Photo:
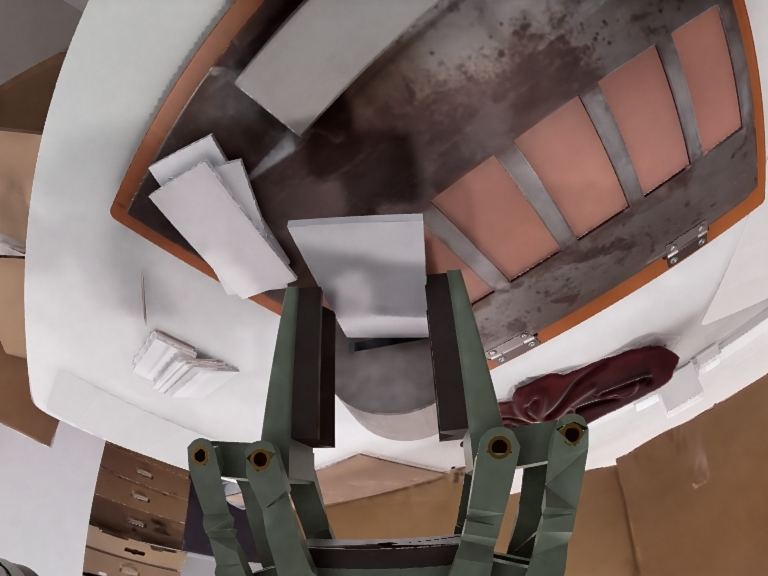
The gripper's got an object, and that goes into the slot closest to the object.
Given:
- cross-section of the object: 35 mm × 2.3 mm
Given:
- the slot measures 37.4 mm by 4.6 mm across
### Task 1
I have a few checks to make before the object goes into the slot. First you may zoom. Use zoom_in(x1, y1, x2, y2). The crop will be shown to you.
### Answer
zoom_in(210, 120, 500, 410)
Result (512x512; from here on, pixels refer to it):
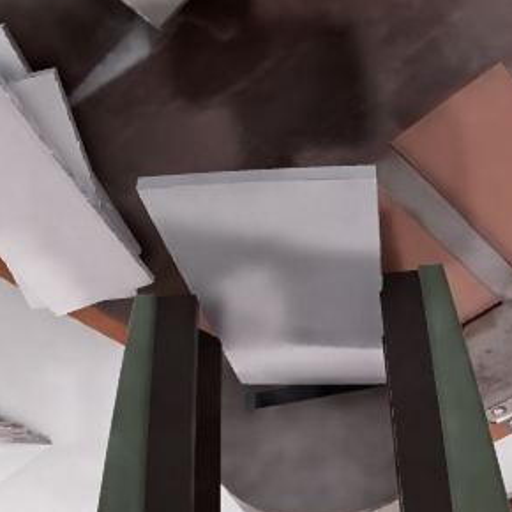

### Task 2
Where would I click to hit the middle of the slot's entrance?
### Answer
[327, 387]

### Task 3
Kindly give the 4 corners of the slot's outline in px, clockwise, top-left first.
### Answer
[254, 393], [401, 365], [404, 380], [254, 408]

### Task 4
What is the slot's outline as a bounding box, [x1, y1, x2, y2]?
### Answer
[254, 365, 404, 408]

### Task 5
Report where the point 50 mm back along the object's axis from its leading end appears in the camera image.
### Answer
[279, 269]

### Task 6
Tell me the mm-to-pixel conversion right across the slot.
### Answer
4.1

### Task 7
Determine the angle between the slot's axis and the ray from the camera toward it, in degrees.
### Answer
36 deg

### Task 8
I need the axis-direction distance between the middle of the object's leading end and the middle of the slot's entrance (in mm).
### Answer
5.0 mm

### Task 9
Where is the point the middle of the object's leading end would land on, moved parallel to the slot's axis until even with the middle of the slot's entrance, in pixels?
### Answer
[317, 391]

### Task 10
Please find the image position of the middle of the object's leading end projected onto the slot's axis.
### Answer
[323, 376]

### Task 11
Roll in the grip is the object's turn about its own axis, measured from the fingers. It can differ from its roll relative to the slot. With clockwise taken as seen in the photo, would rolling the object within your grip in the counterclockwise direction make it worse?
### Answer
No

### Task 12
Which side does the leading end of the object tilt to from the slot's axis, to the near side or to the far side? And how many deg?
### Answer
Far side, 13 deg

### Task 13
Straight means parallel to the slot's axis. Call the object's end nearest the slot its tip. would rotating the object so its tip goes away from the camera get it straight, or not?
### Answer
no

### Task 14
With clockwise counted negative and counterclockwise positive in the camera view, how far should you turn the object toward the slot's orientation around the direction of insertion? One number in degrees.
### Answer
+9°
